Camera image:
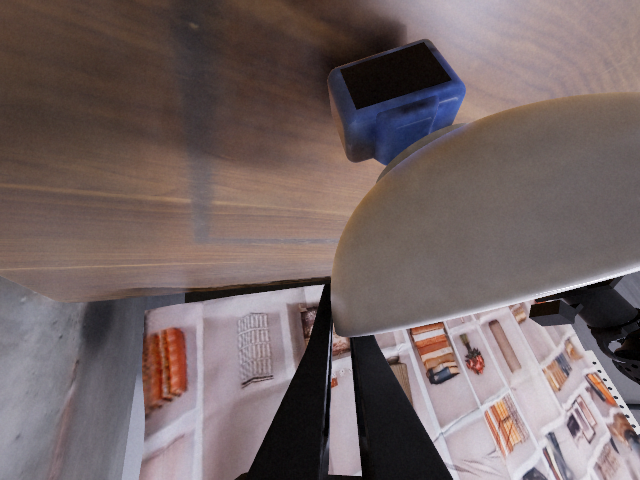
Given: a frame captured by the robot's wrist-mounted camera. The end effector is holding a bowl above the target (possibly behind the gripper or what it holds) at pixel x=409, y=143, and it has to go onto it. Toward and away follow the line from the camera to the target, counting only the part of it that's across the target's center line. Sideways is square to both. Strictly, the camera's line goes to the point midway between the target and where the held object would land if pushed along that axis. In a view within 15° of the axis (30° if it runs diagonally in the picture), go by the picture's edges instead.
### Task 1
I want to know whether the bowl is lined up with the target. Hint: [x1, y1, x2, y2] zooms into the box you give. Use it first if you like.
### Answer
[300, 70, 550, 320]
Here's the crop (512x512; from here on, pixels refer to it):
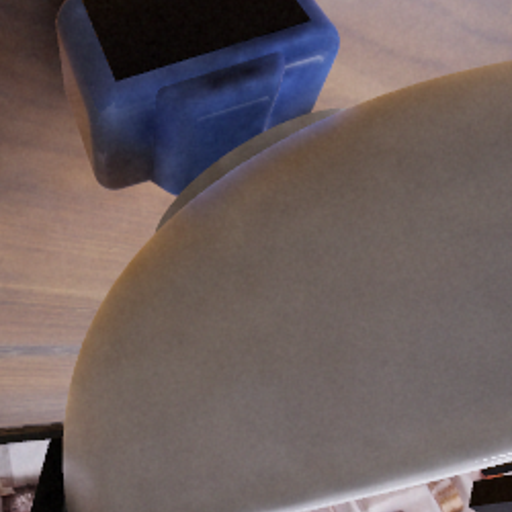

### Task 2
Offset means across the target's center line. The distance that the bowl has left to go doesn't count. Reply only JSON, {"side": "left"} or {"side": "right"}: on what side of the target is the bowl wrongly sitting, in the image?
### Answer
{"side": "right"}

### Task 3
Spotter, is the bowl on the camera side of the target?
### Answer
No

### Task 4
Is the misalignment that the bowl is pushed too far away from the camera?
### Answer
Yes

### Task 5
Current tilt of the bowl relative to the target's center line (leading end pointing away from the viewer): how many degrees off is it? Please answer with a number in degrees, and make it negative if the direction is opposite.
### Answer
-7

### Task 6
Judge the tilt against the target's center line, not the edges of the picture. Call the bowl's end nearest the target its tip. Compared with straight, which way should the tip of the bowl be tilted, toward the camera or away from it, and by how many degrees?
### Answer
Away from the camera, 7°
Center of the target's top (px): (223, 151)
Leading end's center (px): (253, 200)
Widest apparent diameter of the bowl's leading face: 250 px
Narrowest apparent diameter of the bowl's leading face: 91 px
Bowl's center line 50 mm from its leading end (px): (356, 375)
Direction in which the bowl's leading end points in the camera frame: [-0.30, -0.89, 0.33]
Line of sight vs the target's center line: 52 degrees
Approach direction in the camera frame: [-0.21, -0.89, 0.41]
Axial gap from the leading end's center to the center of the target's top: 15 mm
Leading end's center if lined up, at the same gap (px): (246, 192)
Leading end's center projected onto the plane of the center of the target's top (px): (231, 159)
